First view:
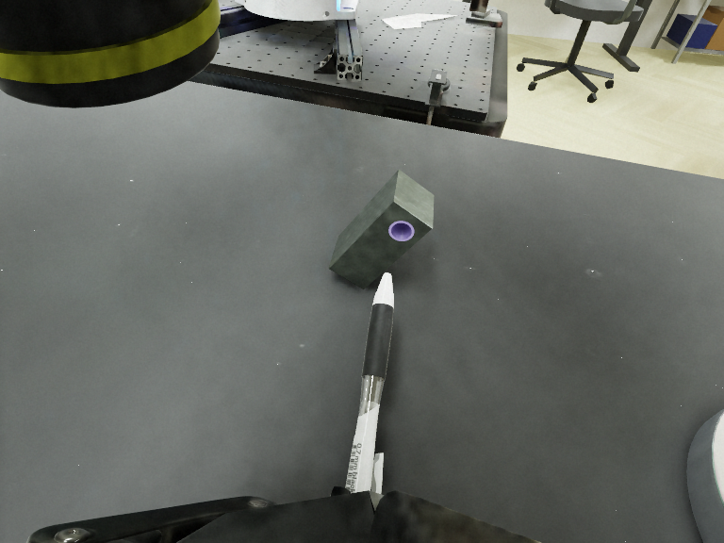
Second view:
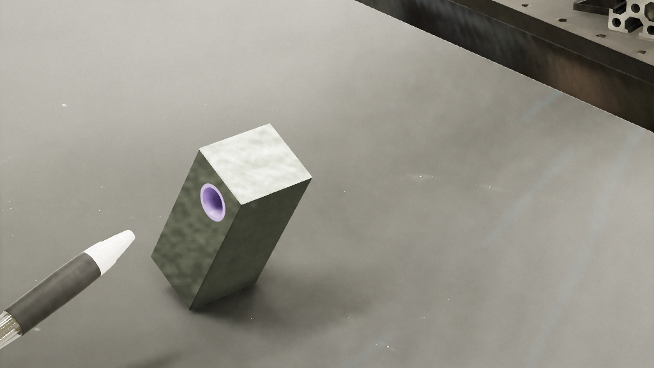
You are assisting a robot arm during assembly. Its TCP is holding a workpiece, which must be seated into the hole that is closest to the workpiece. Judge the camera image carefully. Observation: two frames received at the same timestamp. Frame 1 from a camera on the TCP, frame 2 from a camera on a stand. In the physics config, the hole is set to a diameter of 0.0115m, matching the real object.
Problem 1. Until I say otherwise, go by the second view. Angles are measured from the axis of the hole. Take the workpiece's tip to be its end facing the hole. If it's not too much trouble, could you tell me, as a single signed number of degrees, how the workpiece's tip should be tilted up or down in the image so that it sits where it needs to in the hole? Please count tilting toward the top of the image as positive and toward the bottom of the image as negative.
-15.1°
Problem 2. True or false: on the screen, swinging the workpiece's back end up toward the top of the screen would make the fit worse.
False
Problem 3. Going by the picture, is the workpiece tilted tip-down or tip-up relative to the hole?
tip-up
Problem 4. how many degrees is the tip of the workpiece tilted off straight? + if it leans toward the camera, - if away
+8.6°
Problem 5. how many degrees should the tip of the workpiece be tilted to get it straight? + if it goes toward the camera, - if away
-8.6°
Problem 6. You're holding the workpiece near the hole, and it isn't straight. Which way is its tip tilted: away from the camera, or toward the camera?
toward
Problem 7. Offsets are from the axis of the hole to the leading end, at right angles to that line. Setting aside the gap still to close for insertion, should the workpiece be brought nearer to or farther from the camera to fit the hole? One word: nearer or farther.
nearer
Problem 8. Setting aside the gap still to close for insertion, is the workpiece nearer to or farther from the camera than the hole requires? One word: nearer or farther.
farther
